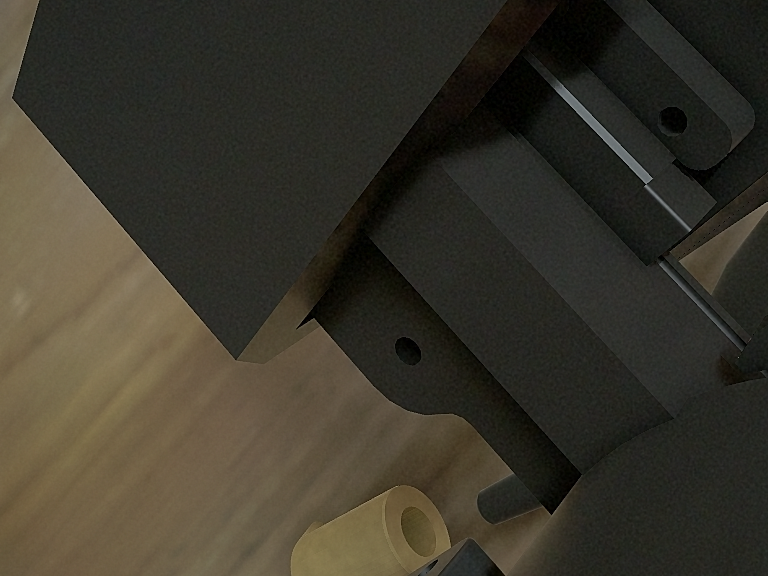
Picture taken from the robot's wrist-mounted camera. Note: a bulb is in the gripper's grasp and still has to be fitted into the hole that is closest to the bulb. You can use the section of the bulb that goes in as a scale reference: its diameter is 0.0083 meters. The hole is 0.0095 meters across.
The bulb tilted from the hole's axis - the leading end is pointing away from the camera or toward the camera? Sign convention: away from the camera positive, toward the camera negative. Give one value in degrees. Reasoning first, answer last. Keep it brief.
If it were straight, the bulb would be seen about 59° from end-on
It's seen about 63° from end-on
Its back end leans 63 - 59 = 4° away from the camera, so its leading end points toward the camera
Final answer: -4

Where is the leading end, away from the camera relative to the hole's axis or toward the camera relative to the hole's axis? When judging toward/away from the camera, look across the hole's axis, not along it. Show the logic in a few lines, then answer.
Leading end at [484, 509], hole at [418, 531]
Gap along the axis ≈ 11.6 mm
Pushed straight in, it lands at [437, 532]
Its miss has a component of 16.0 px away from the camera
Scale that way ≈ 3.07 px/mm
Offset = 16.0 / 3.07 = 5.2 mm
Final answer: away

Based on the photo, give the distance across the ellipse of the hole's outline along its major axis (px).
53 px

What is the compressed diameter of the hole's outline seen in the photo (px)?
30 px

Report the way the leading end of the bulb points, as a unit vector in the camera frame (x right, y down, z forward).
[-0.76, 0.49, 0.43]

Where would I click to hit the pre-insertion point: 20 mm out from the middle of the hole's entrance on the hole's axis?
[503, 489]

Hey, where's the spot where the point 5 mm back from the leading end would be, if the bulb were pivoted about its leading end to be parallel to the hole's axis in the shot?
[506, 498]
